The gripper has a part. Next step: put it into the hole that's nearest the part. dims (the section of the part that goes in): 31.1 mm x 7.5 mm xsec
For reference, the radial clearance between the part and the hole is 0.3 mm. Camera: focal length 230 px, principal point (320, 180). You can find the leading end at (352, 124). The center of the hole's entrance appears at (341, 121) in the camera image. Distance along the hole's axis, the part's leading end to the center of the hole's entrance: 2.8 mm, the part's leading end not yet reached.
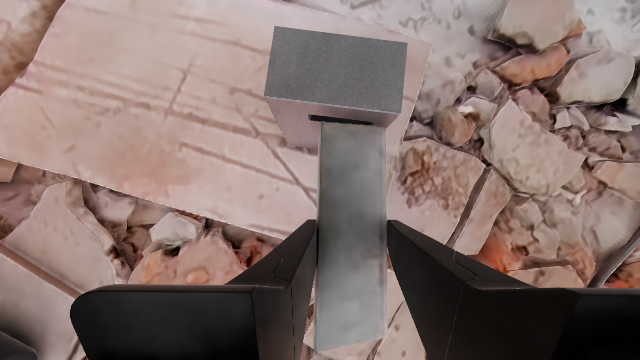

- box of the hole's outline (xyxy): [307, 114, 375, 127]
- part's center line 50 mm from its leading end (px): (351, 235)
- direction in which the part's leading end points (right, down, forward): [0.01, -1.00, 0.00]
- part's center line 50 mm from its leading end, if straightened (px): (339, 236)
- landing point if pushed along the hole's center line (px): (352, 118)
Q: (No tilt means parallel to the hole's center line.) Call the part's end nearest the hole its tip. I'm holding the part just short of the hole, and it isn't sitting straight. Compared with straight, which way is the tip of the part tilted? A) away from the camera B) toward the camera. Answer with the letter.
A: B
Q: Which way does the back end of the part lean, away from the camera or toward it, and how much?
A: Away from the camera, 6 degrees.
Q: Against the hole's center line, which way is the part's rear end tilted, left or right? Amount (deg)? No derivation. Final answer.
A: right, 6°
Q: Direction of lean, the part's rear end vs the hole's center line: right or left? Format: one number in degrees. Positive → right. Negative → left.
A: 6
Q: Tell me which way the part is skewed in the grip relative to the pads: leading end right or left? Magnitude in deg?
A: 0°
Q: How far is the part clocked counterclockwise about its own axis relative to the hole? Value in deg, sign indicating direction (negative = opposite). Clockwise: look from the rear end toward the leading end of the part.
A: -14
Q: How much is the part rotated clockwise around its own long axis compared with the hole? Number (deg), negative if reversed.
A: 14
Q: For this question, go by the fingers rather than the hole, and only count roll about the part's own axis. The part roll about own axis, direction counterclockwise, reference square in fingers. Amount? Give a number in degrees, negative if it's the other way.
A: -15
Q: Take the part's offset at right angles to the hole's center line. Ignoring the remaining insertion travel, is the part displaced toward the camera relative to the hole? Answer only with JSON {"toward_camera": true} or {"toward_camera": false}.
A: {"toward_camera": true}
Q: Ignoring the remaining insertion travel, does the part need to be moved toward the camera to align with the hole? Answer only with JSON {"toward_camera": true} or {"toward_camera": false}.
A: {"toward_camera": false}
